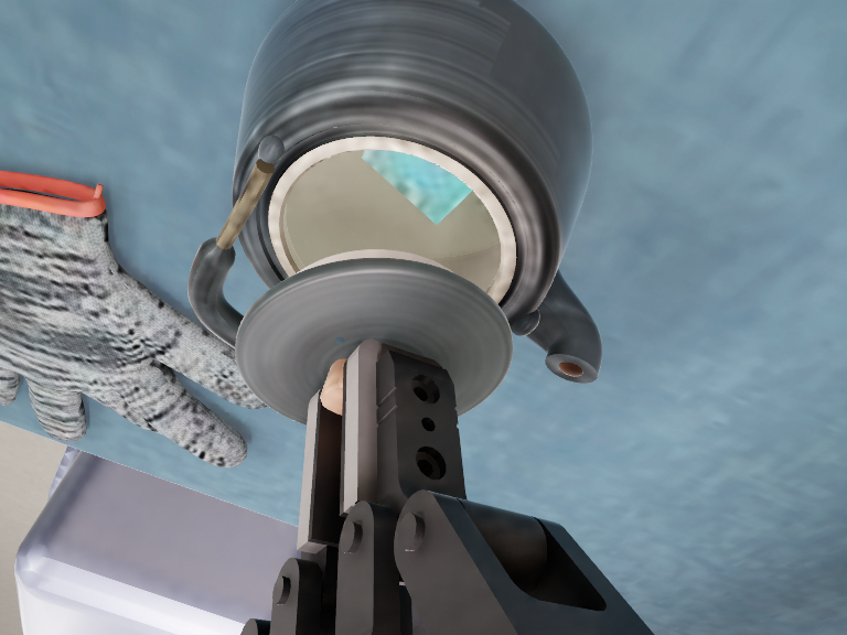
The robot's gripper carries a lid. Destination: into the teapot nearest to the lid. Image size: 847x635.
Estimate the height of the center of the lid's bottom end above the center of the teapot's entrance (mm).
12.8

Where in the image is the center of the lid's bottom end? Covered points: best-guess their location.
(375, 322)

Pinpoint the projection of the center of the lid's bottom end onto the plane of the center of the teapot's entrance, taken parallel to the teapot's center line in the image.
(387, 286)

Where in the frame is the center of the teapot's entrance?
(389, 250)

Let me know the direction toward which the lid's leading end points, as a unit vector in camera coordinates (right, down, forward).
[-0.06, -0.76, 0.65]

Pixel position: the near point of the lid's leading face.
(401, 249)

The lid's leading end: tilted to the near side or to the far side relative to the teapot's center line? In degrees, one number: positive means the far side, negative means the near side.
-1

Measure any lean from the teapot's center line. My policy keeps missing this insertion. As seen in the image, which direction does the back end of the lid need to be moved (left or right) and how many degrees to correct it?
Left, 14 degrees

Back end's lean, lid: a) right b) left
a

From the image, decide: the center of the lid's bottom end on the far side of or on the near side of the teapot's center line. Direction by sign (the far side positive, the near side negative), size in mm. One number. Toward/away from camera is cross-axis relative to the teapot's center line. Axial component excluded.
+11.3
